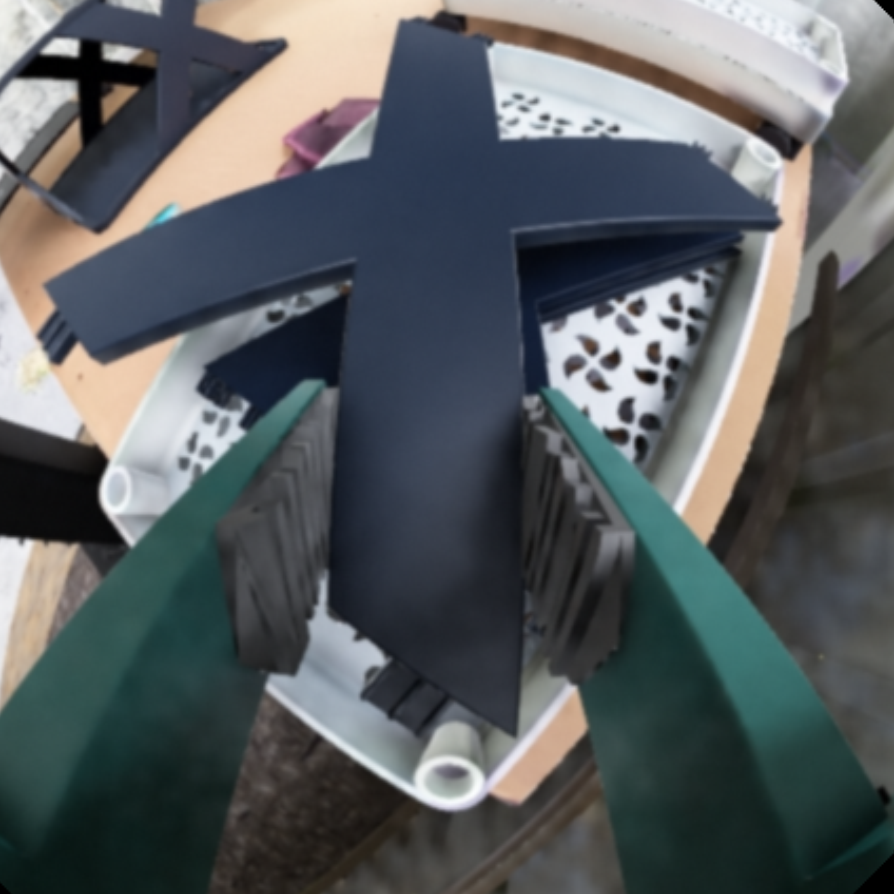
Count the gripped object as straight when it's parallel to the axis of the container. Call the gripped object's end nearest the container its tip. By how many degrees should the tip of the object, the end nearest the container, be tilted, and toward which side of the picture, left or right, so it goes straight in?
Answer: 11° to the right

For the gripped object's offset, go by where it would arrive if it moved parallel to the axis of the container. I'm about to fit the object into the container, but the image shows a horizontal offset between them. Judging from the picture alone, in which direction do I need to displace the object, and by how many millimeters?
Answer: Right, 7.9 mm.

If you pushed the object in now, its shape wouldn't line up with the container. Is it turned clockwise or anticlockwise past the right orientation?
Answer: It's turned clockwise past it.

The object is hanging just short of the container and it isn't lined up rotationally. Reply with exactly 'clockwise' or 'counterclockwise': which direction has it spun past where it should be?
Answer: clockwise

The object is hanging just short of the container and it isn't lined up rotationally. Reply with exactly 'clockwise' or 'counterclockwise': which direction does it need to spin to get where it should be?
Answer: counterclockwise

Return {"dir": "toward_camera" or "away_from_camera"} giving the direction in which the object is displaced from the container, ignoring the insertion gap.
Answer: {"dir": "toward_camera"}

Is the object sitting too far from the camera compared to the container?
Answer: No
